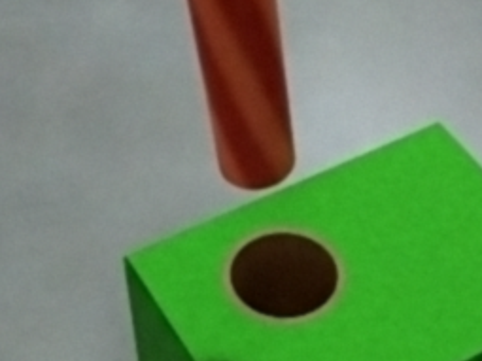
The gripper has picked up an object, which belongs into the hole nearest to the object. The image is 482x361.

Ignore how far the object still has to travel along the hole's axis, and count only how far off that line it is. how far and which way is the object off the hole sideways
3 mm left
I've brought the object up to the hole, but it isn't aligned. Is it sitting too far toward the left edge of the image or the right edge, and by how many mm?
The left edge, 3 mm
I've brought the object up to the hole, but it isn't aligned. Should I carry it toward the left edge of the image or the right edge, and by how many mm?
The right edge, 3 mm
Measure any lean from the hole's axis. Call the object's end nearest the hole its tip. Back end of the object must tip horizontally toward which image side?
Right
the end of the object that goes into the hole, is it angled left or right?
right
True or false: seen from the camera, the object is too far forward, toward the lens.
True
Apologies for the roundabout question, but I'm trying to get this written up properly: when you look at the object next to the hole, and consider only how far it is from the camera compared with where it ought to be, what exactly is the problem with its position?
It's too close to the camera
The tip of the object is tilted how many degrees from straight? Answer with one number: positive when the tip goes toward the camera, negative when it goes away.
+3°
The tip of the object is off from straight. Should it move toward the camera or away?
away
